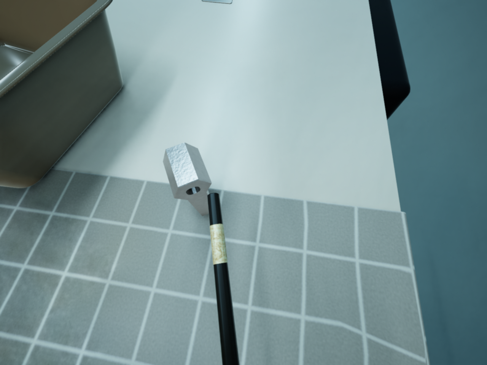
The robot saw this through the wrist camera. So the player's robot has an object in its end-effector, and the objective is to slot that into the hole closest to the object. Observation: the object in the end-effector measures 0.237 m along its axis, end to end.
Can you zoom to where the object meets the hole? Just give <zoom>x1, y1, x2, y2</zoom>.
<zoom>150, 120, 270, 240</zoom>
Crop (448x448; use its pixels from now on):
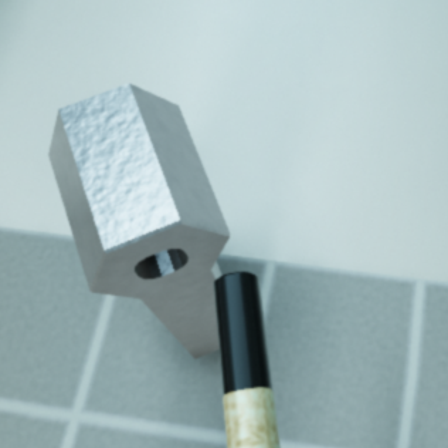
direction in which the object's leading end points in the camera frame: [-0.15, -0.91, 0.39]
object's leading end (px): (236, 278)
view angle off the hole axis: 63.8 deg
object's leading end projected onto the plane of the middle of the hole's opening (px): (207, 204)
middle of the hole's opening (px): (161, 264)
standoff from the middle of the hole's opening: 14.6 mm

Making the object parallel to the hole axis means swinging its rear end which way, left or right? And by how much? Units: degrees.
right, 14.3 deg

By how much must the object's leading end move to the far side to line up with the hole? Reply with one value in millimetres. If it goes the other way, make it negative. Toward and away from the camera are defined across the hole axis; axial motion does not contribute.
+15.4
